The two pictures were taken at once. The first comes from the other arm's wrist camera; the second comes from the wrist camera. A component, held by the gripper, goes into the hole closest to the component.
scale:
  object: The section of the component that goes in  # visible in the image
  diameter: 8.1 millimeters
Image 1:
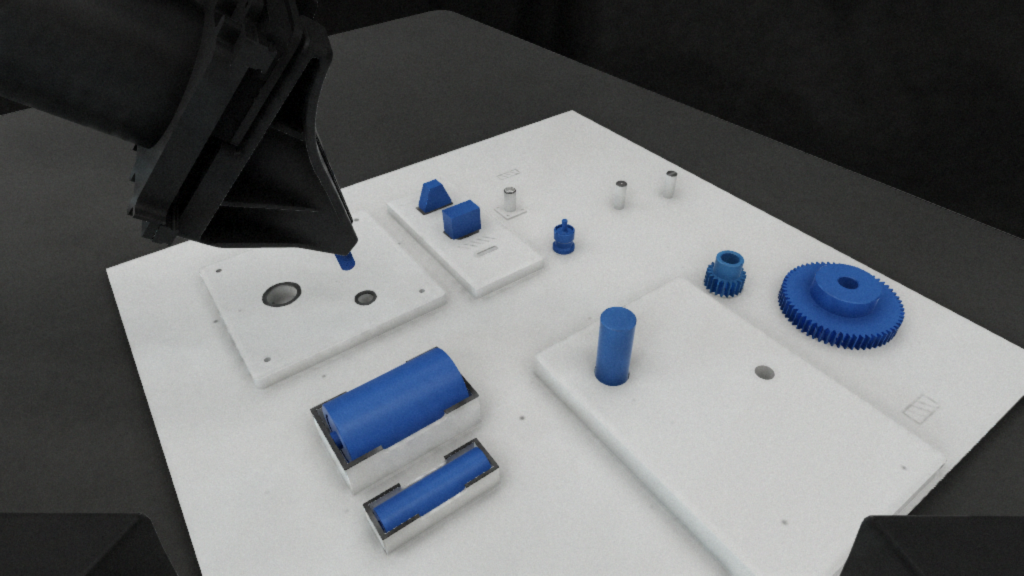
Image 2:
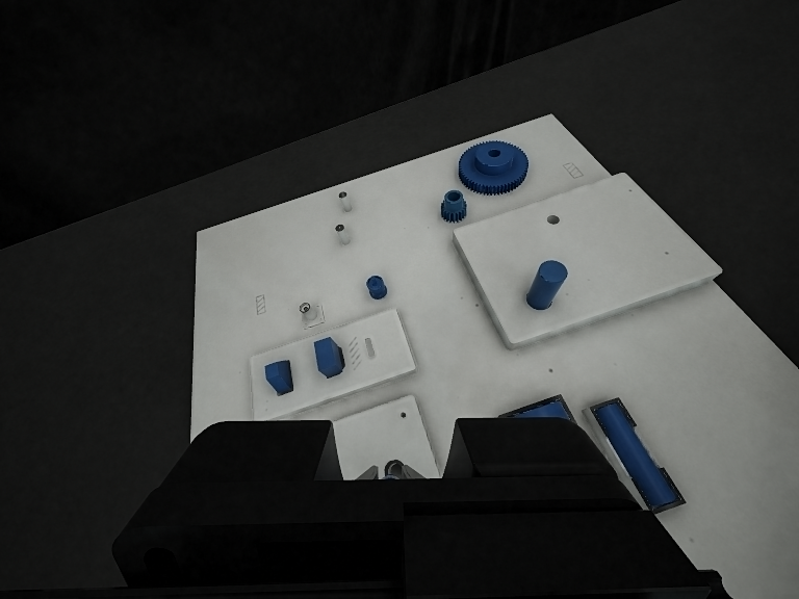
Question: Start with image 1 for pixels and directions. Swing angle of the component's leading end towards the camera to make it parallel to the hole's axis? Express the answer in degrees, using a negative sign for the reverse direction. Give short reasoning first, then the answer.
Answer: Leading end at (348, 264)
10 mm back along its center line: (342, 252)
If it were straight, that would be at (344, 250)
The difference has a component of 1.9 px closer to the camera
At about 1.1 px/mm, that's 1.9 / 1.1 = 1.7 mm
Its rear end leans asin(1.7 / 10) = 10° that way, so its leading end points farther from the camera
=> 10
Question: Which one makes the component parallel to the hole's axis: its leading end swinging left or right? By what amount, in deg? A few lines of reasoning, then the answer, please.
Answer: Leading end at (348, 264)
10 mm back along its center line: (342, 252)
If it were straight, that would be at (344, 250)
The difference has a component of 2.1 px left
At about 1.96 px/mm, that's 2.1 / 1.96 = 1.1 mm
Its rear end leans asin(1.1 / 10) = 6° that way, so its leading end points right
=> 6° left
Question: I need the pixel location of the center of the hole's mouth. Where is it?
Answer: (365, 297)
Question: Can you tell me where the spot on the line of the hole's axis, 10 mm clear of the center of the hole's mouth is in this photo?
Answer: (362, 284)
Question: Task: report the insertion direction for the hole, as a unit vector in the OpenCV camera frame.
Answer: [0.02, 0.76, 0.65]
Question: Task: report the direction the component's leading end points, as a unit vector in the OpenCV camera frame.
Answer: [0.07, 0.61, 0.79]
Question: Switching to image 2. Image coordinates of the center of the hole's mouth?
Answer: (395, 471)
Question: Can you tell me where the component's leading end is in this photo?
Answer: (389, 482)
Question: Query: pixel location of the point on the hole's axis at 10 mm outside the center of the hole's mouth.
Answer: (392, 471)
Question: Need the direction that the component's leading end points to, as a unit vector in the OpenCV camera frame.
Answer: [-0.03, 0.38, 0.93]
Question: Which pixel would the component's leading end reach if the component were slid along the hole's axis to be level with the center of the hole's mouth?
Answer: (397, 481)
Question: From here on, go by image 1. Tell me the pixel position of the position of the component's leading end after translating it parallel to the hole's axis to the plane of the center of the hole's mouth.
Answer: (357, 301)
